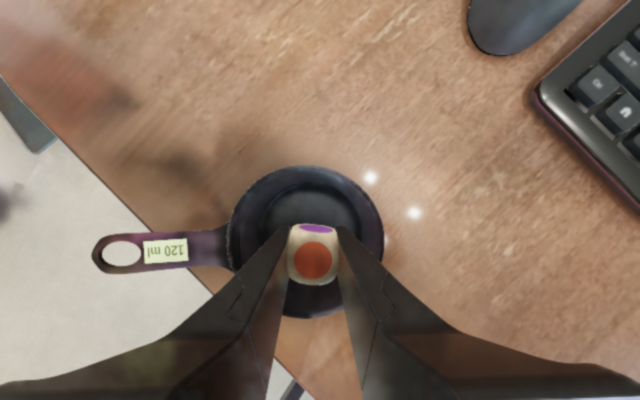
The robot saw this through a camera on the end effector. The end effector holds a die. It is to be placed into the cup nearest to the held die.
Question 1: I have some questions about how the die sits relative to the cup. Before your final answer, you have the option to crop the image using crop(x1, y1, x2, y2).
crop(150, 80, 420, 350)
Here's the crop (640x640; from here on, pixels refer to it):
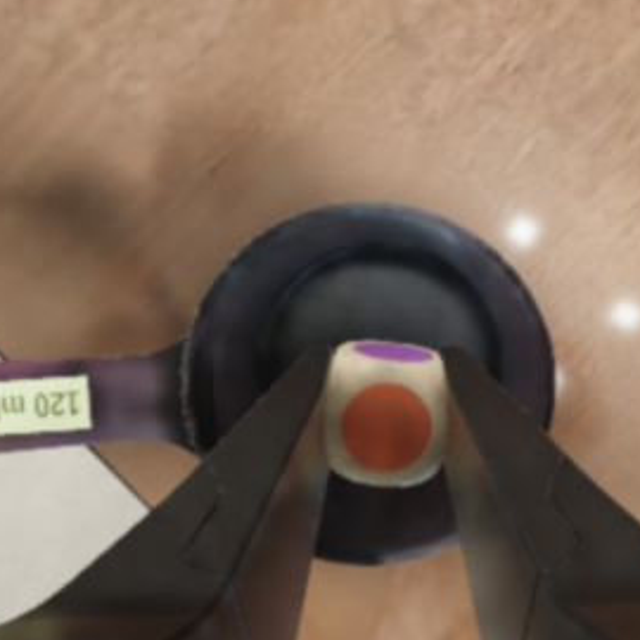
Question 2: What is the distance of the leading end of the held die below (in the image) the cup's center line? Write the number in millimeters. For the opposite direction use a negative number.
0.0
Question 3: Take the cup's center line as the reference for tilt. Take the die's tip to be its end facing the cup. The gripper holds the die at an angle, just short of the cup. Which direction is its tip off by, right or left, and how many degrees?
Left, 3 degrees
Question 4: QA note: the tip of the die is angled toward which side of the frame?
Left
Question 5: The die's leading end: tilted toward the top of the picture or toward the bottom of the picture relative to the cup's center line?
up
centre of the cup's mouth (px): (367, 383)
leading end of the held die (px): (386, 391)
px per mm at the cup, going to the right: 4.5
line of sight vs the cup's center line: 12°
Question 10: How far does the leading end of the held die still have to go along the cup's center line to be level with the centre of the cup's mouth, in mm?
Can't tell exactly when looking along the axis: probably 0 to 12 mm. A side view would help.
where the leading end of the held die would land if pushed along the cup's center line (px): (389, 383)
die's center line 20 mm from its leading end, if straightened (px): (379, 415)
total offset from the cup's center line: 4.9 mm
